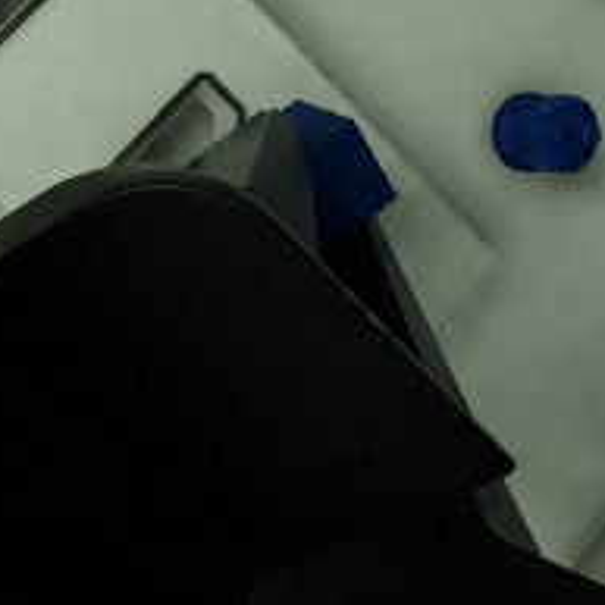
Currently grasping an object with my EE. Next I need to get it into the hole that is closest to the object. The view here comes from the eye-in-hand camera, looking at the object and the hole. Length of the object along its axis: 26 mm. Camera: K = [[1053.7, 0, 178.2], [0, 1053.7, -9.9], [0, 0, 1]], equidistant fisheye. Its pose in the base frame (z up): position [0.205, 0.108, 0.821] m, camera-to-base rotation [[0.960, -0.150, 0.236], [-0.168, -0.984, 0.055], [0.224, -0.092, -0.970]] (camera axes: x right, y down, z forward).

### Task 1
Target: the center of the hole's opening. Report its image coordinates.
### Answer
(186, 151)
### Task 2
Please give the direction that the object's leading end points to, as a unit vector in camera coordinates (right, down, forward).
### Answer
[-0.32, -0.05, 0.95]
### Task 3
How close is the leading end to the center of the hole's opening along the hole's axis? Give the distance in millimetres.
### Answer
Unclear when looking along the axis: roughly 8 to 25 mm. A look from the side would help.
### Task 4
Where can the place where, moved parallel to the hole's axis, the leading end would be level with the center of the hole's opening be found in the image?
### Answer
(201, 159)
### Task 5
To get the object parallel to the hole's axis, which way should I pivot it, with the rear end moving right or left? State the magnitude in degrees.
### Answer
Unclear from this view: probably between 31° left and 2° left. A closer look or another angle would help.
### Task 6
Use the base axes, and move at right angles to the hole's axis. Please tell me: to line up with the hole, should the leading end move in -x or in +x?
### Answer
-x
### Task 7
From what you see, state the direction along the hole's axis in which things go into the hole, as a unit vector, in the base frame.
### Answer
[0.00, 0.00, -1.00]
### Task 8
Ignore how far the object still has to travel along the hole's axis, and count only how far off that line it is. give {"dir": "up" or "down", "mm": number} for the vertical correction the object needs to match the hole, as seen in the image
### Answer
{"dir": "up", "mm": 1.3}
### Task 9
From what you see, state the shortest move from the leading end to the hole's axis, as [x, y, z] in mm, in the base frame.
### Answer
[-2.2, 1.7, 0.0]
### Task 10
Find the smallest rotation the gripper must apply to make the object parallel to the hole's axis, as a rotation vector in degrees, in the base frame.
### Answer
[-9, -4, 0]
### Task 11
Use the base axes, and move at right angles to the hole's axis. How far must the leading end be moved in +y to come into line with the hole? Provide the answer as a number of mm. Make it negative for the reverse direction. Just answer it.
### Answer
+1.7
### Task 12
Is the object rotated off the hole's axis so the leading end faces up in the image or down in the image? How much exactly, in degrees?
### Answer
Can't tell exactly from this view: probably between 29° up and 0°. I'd look again from closer, or from another side.
